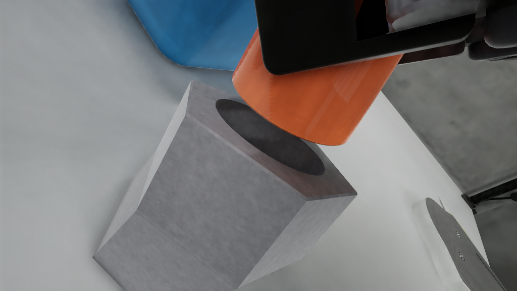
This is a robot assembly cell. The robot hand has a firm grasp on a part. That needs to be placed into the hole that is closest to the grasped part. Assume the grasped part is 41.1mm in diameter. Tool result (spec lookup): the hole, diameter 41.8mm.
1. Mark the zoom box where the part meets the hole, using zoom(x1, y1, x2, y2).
zoom(140, 10, 390, 260)
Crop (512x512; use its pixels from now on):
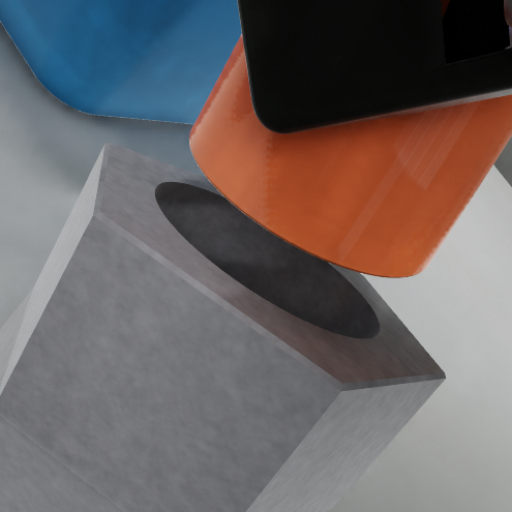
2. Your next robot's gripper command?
Swing the part's back end 3° to the right and 14° away from the viewer, pivoting on its leading end. Then push it straight in.
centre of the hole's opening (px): [271, 253]
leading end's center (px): [312, 189]
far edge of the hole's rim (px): [285, 231]
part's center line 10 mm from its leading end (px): [346, 132]
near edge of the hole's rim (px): [247, 288]
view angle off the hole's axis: 76°
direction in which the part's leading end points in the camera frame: [-0.41, 0.74, 0.53]
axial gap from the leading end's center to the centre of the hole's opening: 0.0121 m
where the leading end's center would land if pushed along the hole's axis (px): [271, 253]
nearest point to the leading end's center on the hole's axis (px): [312, 190]
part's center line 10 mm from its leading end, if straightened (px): [350, 132]
